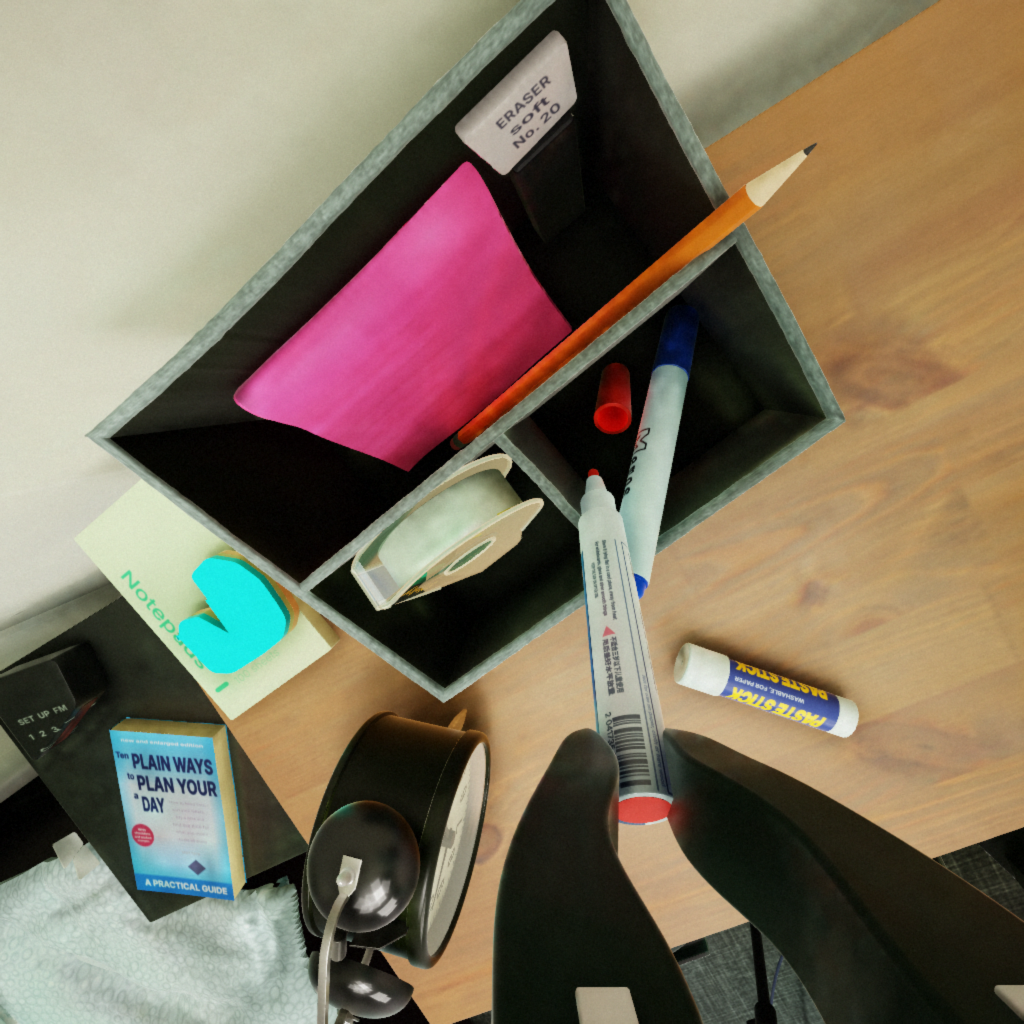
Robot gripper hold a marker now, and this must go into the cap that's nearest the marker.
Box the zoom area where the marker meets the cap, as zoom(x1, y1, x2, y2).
zoom(520, 400, 680, 560)
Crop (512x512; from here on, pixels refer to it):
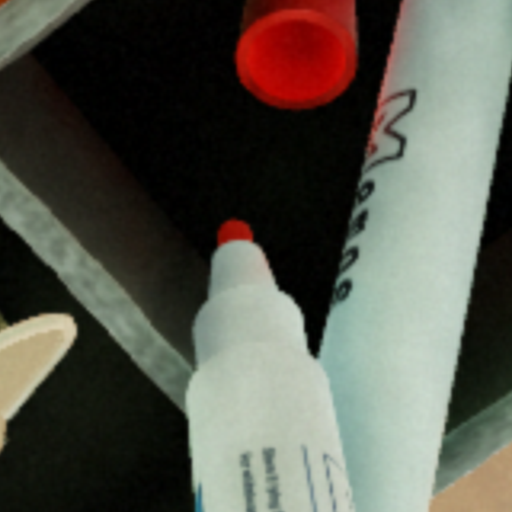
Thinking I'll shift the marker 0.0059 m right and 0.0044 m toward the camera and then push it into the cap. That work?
Not yet. Swing the marker's back end 8° left and 2° away from the camera, pivoting on its leading end. Then make that move, and guide it straight in.
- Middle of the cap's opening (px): x=296, y=60
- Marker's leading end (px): x=233, y=229
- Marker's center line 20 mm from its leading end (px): x=249, y=339
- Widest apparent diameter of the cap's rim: 98 px
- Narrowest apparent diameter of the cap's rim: 80 px
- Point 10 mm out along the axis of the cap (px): x=293, y=106
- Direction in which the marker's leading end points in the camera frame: [0.02, -0.65, 0.76]
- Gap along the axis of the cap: 0.0294 m
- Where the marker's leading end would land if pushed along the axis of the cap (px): x=247, y=86
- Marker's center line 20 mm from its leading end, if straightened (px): x=222, y=342
